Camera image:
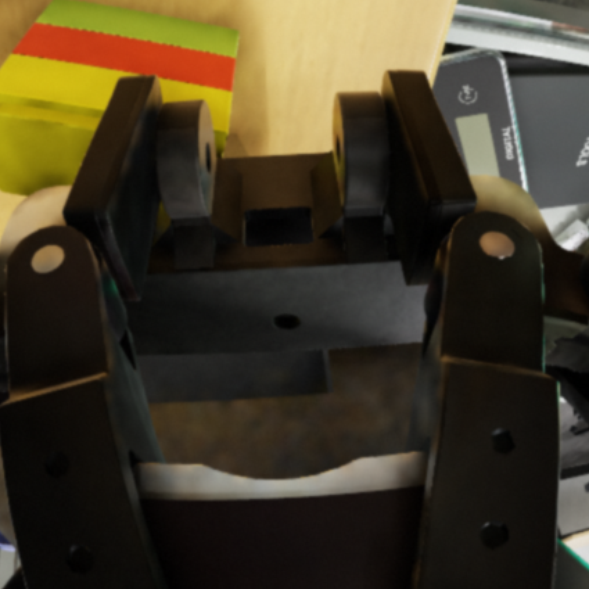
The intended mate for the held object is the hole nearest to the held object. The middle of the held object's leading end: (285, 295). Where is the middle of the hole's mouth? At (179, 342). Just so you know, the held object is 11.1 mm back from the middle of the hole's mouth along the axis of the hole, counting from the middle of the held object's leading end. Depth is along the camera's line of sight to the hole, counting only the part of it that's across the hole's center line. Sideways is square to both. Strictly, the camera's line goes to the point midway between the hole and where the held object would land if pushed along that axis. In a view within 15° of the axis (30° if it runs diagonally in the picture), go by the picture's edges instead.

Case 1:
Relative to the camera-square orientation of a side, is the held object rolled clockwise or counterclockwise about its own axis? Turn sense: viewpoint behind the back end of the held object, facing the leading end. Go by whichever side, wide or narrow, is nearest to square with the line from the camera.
clockwise
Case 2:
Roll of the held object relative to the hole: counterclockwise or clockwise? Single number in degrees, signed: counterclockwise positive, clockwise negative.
0
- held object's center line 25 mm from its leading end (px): (278, 225)
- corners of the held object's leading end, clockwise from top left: (145, 252), (421, 234), (450, 339), (129, 361)
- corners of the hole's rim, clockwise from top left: (60, 295), (319, 278), (333, 392), (38, 404)
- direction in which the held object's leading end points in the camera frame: [-0.06, 0.71, 0.70]
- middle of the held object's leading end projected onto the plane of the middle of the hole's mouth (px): (288, 319)
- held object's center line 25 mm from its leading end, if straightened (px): (277, 226)
